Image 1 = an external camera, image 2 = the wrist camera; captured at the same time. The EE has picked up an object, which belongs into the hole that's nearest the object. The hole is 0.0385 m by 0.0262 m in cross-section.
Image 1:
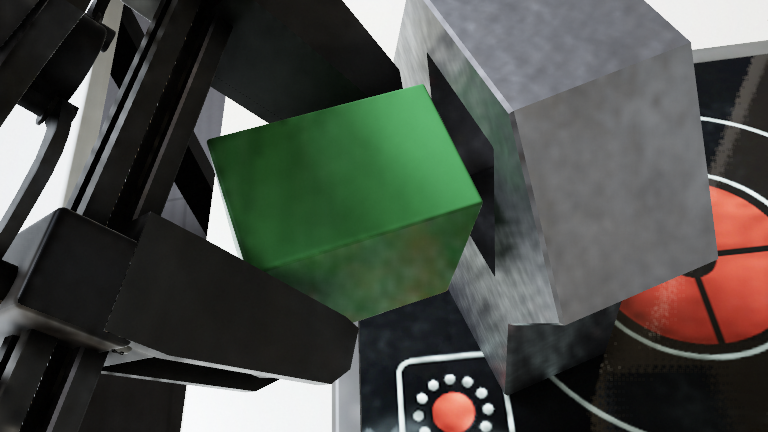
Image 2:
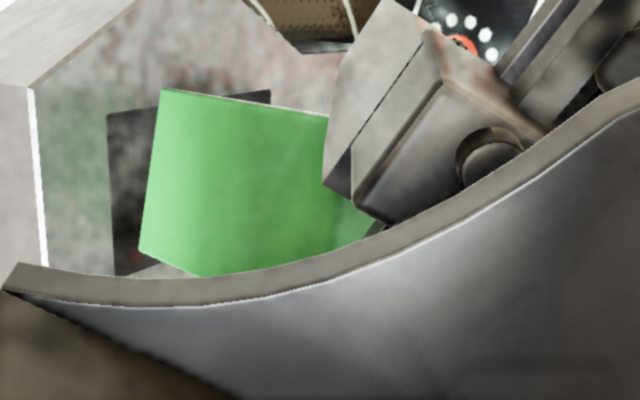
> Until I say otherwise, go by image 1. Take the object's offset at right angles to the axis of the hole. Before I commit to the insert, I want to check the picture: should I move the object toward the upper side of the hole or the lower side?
Move it toward the upper side in the picture.

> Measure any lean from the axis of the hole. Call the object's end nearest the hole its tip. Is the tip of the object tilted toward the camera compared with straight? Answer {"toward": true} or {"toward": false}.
{"toward": false}

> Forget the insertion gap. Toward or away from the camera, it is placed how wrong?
Too far away from the camera

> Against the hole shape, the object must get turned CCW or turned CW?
CCW

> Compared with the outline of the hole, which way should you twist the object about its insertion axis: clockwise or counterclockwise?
Twist it counterclockwise.

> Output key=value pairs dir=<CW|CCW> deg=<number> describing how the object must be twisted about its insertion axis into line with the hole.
dir=CCW deg=12

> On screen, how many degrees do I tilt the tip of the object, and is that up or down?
5°, up

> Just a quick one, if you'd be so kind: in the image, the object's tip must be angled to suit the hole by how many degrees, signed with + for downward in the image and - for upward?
-5°
